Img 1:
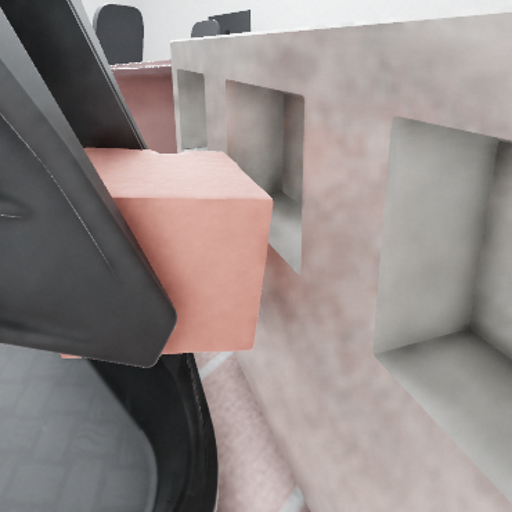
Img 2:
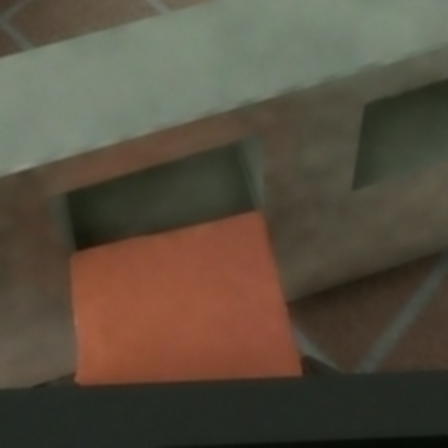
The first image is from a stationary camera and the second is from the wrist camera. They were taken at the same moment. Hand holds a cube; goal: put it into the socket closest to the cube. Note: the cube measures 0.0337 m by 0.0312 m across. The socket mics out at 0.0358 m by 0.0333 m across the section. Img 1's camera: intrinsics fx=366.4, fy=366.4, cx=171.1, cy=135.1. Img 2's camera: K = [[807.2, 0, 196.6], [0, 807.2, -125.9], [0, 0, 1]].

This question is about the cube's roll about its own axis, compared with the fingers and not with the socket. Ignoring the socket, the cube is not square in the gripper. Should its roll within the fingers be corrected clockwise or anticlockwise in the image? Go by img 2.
Clockwise
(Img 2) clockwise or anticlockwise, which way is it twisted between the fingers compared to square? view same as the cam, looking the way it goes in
anticlockwise
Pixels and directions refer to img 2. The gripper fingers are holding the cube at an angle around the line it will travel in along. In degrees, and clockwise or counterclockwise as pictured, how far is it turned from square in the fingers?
5 degrees, counterclockwise
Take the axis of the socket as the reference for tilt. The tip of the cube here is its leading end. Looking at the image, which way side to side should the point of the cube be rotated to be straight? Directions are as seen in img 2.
Left
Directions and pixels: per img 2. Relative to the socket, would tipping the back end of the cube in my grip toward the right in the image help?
Yes
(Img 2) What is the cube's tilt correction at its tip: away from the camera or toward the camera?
The tip needs 8° toward the camera.
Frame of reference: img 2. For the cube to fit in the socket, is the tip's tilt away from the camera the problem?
Yes
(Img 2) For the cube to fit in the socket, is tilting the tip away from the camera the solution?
No
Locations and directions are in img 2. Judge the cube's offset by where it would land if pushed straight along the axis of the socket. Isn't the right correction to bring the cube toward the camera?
Yes
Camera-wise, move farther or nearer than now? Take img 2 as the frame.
Nearer
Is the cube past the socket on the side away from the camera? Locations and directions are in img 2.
Yes
